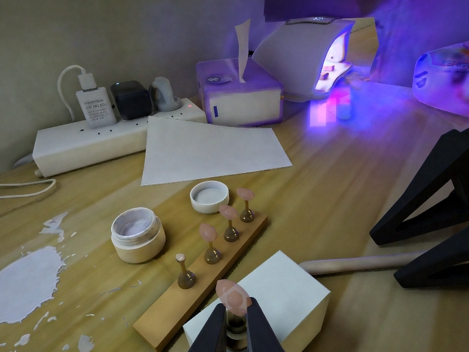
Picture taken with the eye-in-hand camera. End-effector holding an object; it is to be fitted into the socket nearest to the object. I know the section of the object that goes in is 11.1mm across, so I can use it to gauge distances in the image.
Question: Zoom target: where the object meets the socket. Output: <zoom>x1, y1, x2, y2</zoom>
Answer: <zoom>180, 242, 290, 352</zoom>
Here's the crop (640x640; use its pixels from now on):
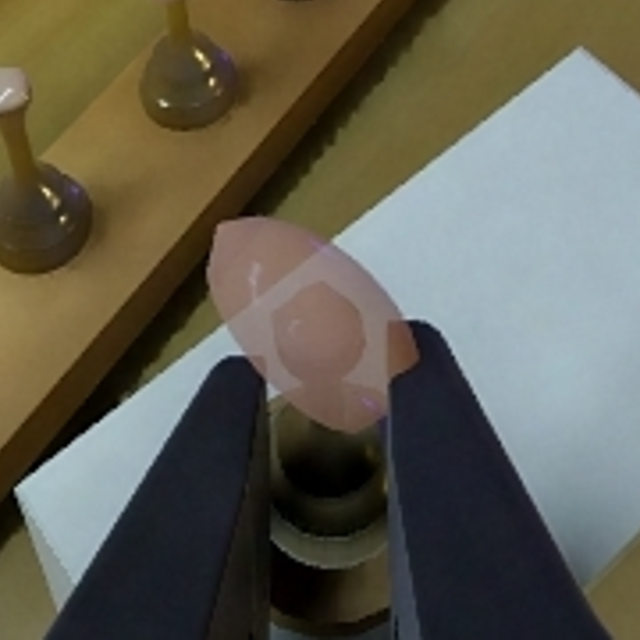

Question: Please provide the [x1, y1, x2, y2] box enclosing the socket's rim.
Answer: [221, 393, 438, 622]

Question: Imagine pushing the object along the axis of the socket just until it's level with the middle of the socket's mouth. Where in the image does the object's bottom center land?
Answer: (335, 505)

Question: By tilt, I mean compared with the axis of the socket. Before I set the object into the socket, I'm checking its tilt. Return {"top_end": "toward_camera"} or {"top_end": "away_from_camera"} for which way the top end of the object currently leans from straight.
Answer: {"top_end": "toward_camera"}

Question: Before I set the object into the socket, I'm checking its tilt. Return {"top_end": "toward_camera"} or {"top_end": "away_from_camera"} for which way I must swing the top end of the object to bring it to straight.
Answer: {"top_end": "away_from_camera"}

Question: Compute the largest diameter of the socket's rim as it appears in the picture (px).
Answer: 231

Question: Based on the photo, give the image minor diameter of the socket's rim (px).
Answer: 217

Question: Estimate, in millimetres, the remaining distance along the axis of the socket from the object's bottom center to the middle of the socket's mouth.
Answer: 3.7 mm

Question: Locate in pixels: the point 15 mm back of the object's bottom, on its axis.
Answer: (324, 387)

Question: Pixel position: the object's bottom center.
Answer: (332, 479)

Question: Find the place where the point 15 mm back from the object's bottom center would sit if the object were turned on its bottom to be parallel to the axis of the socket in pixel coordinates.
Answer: (320, 365)

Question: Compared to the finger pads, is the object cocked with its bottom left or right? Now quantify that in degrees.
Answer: 1° right

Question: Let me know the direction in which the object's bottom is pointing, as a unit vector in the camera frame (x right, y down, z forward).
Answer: [0.04, 0.76, 0.65]

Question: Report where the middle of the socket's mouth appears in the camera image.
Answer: (330, 501)
